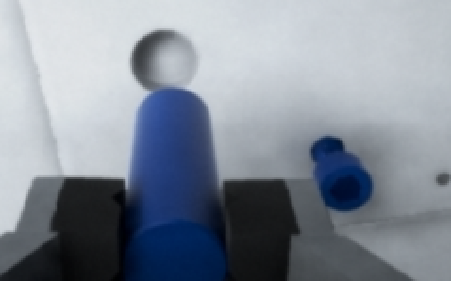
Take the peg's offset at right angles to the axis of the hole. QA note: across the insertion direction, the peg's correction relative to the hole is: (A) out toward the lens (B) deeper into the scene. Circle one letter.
A
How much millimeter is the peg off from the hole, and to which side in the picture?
1.8 mm to the right
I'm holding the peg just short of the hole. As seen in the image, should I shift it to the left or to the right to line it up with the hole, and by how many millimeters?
To the left, 1.8 mm
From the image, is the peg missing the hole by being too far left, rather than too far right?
No
